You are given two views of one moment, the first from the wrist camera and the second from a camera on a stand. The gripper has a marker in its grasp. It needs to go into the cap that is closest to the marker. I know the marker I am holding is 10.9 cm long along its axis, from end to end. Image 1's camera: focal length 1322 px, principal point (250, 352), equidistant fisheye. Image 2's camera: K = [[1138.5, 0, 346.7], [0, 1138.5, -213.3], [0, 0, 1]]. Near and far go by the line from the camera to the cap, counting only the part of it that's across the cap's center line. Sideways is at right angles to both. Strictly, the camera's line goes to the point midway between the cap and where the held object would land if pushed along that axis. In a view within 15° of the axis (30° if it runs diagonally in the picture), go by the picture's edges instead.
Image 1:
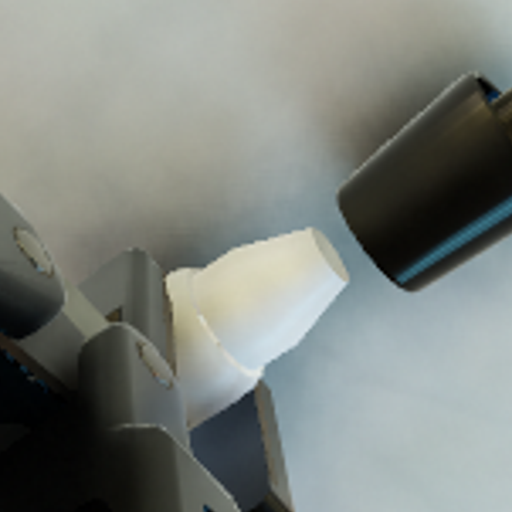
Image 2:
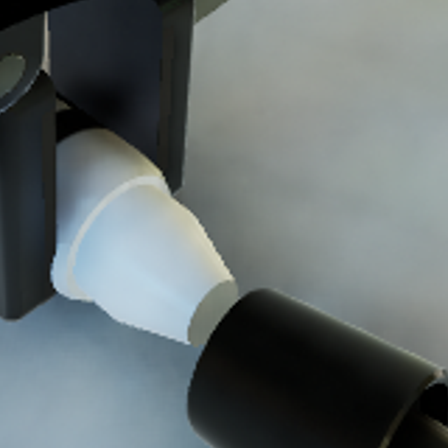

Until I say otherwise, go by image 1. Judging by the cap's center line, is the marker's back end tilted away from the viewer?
no
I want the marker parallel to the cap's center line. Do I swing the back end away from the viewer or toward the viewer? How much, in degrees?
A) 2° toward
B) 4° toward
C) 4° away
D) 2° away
C
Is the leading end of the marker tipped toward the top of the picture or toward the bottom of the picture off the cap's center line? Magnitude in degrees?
down, 4°
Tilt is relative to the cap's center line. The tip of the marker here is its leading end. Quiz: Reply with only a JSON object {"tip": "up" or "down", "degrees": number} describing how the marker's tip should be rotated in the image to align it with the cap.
{"tip": "up", "degrees": 4}
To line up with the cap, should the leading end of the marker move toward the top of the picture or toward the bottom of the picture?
down
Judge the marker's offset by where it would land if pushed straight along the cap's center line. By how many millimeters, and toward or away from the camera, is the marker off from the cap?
2 mm toward the camera.
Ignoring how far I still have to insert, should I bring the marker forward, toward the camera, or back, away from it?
I should bring it back.
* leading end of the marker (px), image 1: (330, 254)
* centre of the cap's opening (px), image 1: (377, 240)
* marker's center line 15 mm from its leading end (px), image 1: (233, 317)
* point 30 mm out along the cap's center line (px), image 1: (200, 372)
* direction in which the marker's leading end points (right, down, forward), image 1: [0.81, -0.51, -0.30]
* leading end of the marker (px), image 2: (213, 312)
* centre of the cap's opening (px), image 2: (235, 358)
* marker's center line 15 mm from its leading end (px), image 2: (127, 243)
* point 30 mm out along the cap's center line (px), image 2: (50, 240)
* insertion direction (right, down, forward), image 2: [0.82, 0.23, -0.52]
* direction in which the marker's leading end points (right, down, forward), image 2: [0.76, 0.30, -0.57]
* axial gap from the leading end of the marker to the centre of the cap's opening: 5 mm
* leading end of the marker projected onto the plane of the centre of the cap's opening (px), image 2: (250, 335)
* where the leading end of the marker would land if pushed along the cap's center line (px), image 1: (364, 229)
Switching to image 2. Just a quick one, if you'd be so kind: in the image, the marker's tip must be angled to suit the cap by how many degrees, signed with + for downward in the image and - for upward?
-6°
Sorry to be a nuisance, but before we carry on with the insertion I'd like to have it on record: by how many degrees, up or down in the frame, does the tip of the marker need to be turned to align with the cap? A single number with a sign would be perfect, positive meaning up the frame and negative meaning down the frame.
+6°
